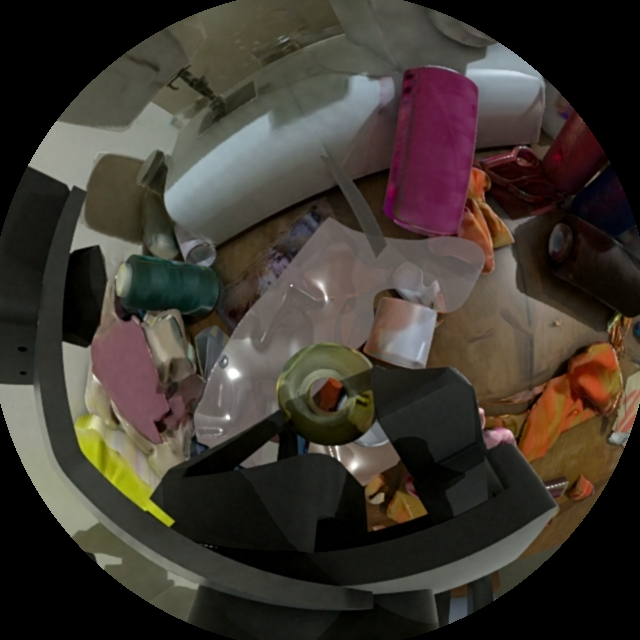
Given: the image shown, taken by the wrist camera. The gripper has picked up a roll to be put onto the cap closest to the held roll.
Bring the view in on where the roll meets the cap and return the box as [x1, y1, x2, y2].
[240, 270, 450, 480]
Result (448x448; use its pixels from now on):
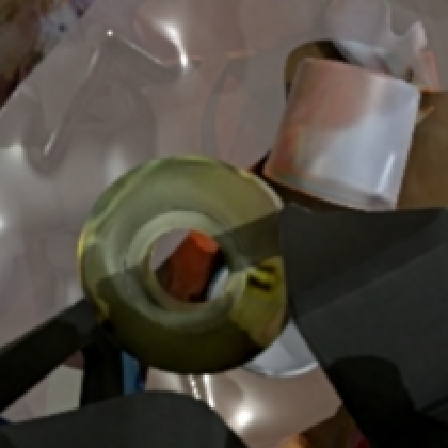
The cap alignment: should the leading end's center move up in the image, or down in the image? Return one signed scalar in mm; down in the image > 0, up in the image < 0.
21.4
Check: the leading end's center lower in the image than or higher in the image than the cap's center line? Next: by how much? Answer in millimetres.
higher, 21.4 mm
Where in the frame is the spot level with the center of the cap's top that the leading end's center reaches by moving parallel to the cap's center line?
[214, 245]
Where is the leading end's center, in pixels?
[192, 263]
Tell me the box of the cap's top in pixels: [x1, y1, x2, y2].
[204, 249, 344, 377]
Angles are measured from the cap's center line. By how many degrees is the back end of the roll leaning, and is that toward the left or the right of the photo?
7°, toward the right.
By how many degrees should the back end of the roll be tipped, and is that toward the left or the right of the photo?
7°, toward the left.
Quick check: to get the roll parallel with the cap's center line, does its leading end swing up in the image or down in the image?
up
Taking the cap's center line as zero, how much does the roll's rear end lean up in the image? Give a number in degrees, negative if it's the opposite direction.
4
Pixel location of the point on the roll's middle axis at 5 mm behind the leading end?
[187, 268]
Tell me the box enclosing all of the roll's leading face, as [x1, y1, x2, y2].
[92, 156, 302, 362]
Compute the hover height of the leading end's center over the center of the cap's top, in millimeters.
20.0 mm
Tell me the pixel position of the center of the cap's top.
[273, 316]
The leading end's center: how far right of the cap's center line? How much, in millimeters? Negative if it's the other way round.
-18.9
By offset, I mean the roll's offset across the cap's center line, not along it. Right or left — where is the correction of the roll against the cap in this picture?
Right
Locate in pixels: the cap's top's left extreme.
[203, 309]
